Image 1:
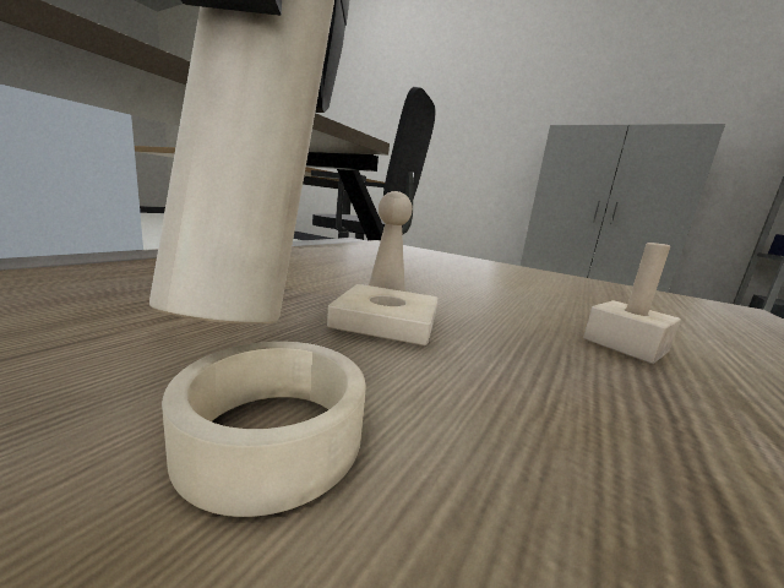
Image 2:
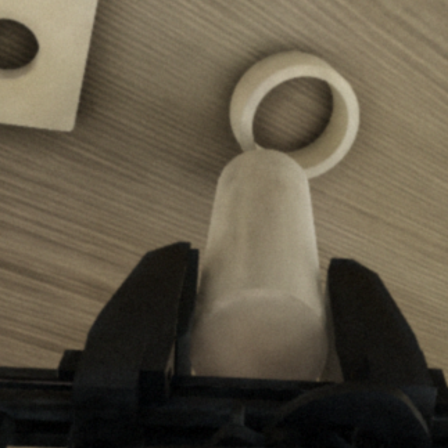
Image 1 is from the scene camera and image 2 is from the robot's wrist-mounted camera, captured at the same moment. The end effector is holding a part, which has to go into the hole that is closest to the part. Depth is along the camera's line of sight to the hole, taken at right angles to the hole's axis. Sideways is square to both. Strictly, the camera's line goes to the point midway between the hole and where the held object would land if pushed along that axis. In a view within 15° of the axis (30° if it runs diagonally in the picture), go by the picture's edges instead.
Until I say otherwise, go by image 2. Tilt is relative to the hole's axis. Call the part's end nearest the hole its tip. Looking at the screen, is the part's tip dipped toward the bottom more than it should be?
Yes
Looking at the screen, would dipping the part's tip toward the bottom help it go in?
No
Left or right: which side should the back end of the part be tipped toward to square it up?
Right
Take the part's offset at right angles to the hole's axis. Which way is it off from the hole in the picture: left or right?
Left
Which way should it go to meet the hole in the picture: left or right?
Right
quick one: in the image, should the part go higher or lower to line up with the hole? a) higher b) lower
a
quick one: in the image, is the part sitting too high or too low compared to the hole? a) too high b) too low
b
